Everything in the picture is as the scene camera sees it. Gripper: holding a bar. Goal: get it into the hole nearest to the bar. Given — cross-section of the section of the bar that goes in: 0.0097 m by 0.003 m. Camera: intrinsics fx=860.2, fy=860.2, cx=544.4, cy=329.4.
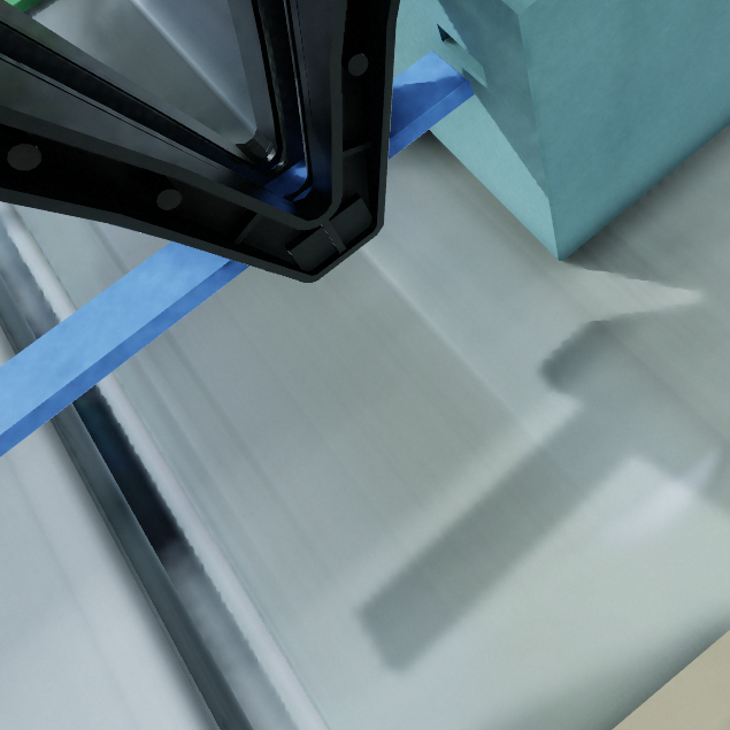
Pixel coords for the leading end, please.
[453, 72]

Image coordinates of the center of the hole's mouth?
[461, 53]

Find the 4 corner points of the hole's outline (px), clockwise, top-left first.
[436, 23], [482, 66], [487, 83], [442, 41]

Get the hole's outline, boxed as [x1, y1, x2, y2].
[436, 23, 487, 83]

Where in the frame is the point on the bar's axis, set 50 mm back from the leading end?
[163, 287]

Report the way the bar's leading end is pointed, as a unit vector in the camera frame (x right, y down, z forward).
[0.75, -0.63, 0.19]

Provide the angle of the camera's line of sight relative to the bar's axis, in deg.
73.3°

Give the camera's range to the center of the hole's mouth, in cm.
12.9 cm

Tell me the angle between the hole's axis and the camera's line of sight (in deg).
73.3°

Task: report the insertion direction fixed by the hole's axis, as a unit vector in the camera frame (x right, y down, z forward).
[0.76, -0.63, 0.17]

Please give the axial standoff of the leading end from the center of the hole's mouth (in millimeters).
2.0 mm

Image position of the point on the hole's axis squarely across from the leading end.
[450, 61]

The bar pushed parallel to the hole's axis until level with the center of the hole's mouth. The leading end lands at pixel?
[464, 63]

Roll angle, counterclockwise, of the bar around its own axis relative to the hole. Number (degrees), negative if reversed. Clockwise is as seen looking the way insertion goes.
10.5

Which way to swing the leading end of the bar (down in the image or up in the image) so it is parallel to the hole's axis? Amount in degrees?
up, 0.2°

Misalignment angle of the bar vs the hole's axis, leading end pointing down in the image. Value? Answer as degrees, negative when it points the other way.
0.2

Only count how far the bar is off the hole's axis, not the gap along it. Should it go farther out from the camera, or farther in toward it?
Farther in toward the camera, 1.9 mm.

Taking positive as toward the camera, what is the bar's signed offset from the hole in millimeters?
-1.9 mm
